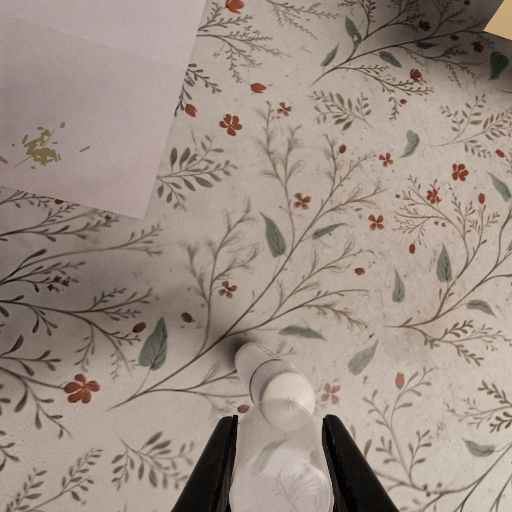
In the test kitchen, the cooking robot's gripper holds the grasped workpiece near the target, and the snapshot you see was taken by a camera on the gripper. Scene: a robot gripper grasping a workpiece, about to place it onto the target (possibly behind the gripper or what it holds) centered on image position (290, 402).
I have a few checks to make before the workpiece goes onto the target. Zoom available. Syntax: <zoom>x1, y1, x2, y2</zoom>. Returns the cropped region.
<zoom>170, 302, 380, 512</zoom>
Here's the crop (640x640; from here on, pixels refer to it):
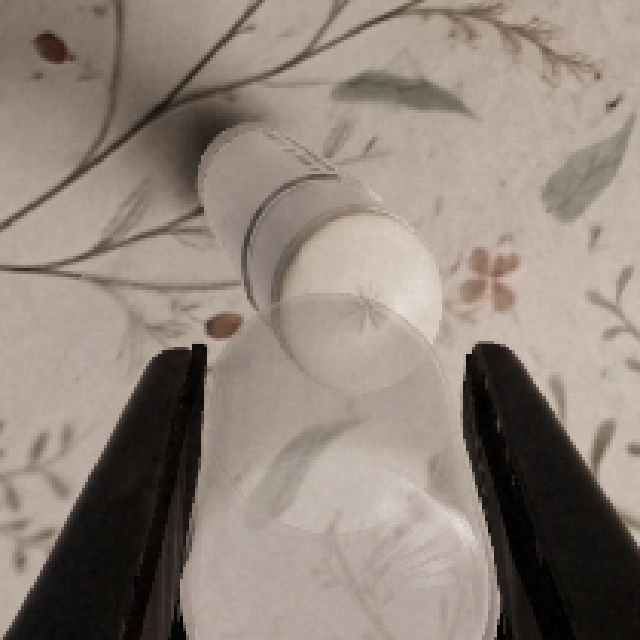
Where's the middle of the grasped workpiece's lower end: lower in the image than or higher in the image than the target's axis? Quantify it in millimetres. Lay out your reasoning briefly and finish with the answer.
Leading end at (329, 415), target at (365, 306)
Gap along the axis ≈ 21.4 mm
Pushed straight on, it lands at (288, 343)
Its miss has a component of 32.4 px down in the image
Scale that way ≈ 8.34 px/mm
Offset = 32.4 / 8.34 = 3.9 mm
Answer: lower, 3.9 mm
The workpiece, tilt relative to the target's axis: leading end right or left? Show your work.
Leading end at (329, 415)
20 mm back along its center line: (336, 555)
If it were straight, that would be at (385, 516)
The difference has a component of 47.9 px left
At about 11.65 px/mm, that's 47.9 / 11.65 = 4.1 mm
Its rear end leans asin(4.1 / 20) = 12° that way, so its leading end points right
Answer: right
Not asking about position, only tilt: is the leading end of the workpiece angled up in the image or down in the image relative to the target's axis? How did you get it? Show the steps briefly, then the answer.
Leading end at (329, 415)
20 mm back along its center line: (336, 555)
If it were straight, that would be at (385, 516)
The difference has a component of 39.3 px down in the image
At about 13.13 px/mm, that's 39.3 / 13.13 = 3.0 mm
Its rear end leans asin(3.0 / 20) = 9° that way, so its leading end points up in the image
Answer: up
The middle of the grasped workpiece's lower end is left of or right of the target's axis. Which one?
left
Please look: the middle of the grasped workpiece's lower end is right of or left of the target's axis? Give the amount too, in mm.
left, 10.1 mm
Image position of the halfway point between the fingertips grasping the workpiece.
(330, 404)
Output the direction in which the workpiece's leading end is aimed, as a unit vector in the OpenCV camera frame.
[0.04, 0.00, 1.00]
